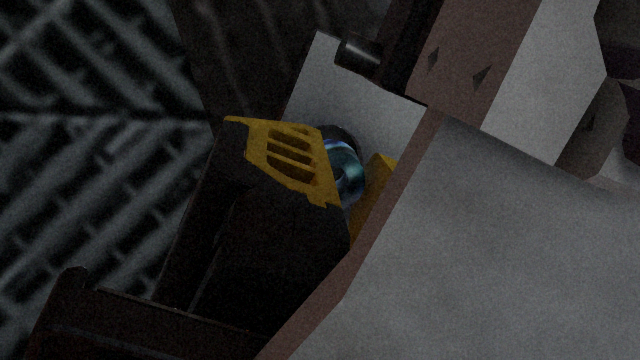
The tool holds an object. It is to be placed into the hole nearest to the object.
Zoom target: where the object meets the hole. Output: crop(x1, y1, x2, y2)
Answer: crop(250, 90, 420, 260)
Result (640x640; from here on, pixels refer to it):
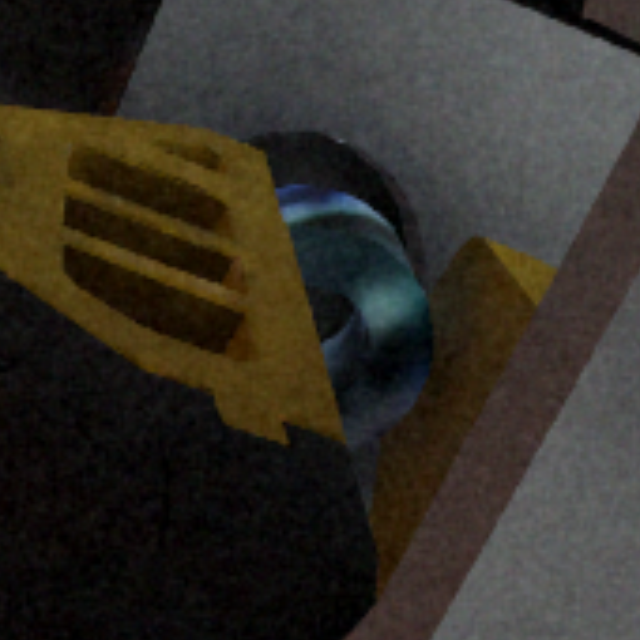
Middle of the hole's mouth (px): (292, 265)
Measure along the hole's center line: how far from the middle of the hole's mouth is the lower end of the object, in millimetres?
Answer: Hard to tell when looking along the axis: roughly 14 to 36 mm. A side view would settle it.
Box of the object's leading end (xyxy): [185, 182, 412, 399]
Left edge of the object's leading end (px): (184, 292)
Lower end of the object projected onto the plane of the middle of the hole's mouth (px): (267, 268)
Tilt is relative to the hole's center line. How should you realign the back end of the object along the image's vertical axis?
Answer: Tilt it up
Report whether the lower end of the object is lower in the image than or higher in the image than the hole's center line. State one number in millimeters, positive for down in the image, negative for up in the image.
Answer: 0.3
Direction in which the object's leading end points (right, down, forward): [-0.06, -0.31, 0.95]
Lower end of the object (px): (299, 293)
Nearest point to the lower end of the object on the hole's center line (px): (326, 289)
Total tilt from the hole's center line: 11.2 degrees
